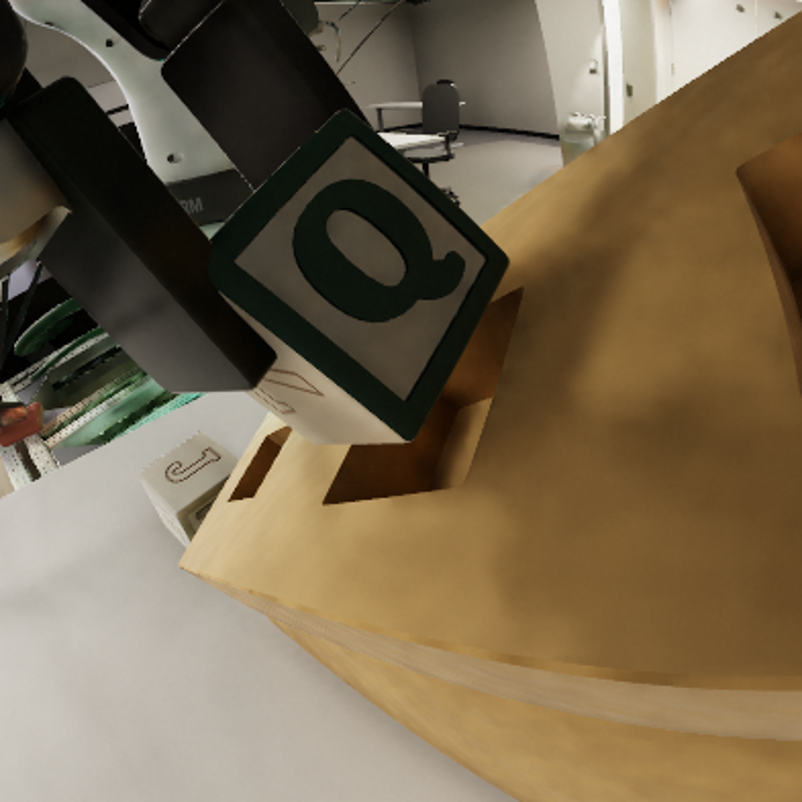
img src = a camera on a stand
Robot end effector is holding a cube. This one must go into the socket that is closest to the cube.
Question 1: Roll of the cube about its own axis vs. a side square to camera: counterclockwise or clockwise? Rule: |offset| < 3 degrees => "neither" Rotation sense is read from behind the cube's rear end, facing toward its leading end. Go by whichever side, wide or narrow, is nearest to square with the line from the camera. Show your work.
Across its leading end, its midline runs from (354, 448) to (451, 288)
Square to the camera, that would run from (340, 438) to (474, 283)
So it's rolled about 28° counterclockwise
Answer: Counterclockwise

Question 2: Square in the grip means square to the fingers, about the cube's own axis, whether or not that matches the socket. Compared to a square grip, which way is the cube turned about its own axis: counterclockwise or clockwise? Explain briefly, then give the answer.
Across its leading end, its midline runs from (354, 448) to (451, 288)
Square in the fingers, that would run from (364, 446) to (440, 294)
So it's rolled about 10° clockwise
Answer: Clockwise

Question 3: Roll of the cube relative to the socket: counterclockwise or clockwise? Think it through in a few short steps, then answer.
Across its leading end, its midline runs from (354, 448) to (451, 288)
Matched to the socket, that would run from (364, 446) to (440, 295)
So it's rolled about 11° clockwise
Answer: Clockwise

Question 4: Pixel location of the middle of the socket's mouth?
(419, 401)

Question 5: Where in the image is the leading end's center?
(407, 361)

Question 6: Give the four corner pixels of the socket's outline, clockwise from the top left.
(395, 355), (525, 283), (462, 486), (319, 506)

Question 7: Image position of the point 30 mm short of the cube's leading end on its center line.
(244, 225)

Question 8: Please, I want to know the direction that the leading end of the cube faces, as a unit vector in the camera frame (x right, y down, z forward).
[0.77, 0.60, 0.23]

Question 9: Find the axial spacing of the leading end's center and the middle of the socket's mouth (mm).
5.4 mm

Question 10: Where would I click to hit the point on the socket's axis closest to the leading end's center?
(393, 380)

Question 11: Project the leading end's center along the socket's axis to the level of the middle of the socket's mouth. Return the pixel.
(434, 383)

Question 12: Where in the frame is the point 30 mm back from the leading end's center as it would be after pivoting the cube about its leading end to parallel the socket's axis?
(240, 229)
